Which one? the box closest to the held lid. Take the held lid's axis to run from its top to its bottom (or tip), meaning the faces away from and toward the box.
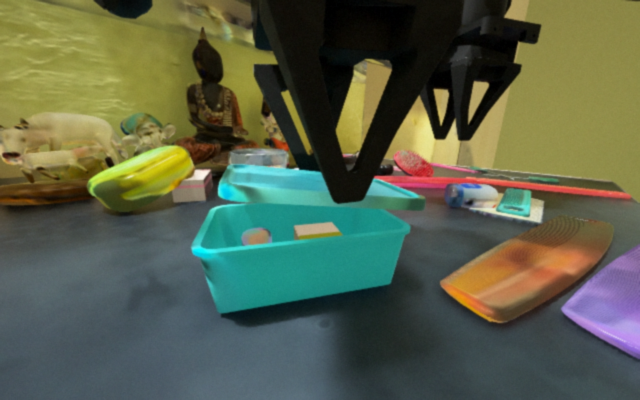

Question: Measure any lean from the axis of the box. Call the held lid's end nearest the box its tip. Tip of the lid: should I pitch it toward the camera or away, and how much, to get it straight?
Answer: Away, 1.9°
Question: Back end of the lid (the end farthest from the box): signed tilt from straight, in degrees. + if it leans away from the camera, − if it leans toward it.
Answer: 1.9°
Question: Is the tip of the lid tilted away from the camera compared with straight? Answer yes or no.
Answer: no
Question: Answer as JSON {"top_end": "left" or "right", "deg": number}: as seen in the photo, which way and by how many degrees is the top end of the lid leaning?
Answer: {"top_end": "right", "deg": 7.0}
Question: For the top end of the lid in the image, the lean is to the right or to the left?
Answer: right
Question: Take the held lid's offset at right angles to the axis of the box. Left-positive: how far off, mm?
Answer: -10.2 mm
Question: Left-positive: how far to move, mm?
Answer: 10.2 mm
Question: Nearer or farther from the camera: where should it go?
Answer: nearer
